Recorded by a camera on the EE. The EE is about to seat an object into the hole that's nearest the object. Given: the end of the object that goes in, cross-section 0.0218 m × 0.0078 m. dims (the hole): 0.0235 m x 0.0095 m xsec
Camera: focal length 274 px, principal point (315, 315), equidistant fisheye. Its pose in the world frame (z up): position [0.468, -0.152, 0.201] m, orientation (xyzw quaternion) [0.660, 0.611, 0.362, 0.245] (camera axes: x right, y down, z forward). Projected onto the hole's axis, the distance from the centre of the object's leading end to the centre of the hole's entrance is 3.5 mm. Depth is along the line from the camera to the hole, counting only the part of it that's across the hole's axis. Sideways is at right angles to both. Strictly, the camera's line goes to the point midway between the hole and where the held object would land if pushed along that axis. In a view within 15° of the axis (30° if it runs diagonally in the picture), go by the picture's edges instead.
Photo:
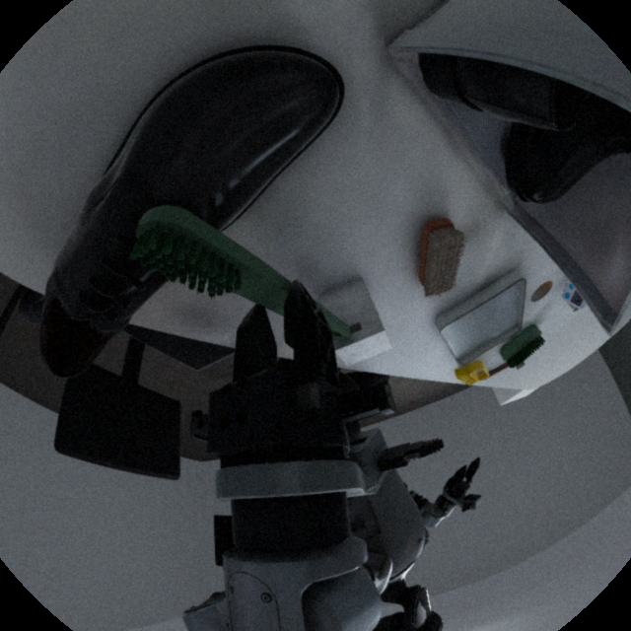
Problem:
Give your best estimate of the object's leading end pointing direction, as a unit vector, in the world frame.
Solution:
[0.82, 0.54, -0.19]

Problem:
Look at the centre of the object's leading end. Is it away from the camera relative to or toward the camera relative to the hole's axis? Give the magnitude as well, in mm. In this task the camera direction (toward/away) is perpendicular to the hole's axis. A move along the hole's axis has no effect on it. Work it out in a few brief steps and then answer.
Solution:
Leading end at (343, 334), hole at (349, 330)
Gap along the axis ≈ 3.5 mm
Pushed straight in, it lands at (344, 336)
Its miss has a component of 1.7 px toward the camera
Scale that way ≈ 0.87 px/mm
Offset = 1.7 / 0.87 = 2.0 mm
Answer: 2.0 mm toward

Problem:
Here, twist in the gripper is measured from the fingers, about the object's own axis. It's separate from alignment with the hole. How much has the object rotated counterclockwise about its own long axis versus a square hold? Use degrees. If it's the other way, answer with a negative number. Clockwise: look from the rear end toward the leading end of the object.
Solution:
-15

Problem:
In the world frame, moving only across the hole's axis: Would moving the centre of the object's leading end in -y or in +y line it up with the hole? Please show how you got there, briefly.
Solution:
Move right ≈ 7.1 mm, along [-0.41, 0.88, -0.25]
Move away from the camera ≈ 2.0 mm, along [0.11, -0.23, -0.97]
y: 7.1 × 0.88 + 2.0 × -0.23 = 5.8 mm
Answer: +y

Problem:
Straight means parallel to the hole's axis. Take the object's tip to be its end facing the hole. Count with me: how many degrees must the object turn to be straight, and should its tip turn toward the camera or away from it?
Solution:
9 degrees, toward the camera.

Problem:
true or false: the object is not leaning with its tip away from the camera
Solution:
false

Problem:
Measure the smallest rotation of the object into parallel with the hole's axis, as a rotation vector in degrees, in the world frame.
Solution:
[5, -10, -9]

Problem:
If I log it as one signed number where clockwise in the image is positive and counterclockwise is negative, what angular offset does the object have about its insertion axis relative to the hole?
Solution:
17°

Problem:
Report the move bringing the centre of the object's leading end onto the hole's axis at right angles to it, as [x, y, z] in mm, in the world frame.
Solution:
[-2.7, 5.7, -3.7]
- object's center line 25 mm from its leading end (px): (331, 327)
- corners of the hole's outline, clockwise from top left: (337, 331), (359, 321), (362, 329), (339, 339)
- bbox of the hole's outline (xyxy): [337, 321, 362, 339]
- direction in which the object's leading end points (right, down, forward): [0.49, 0.29, 0.82]
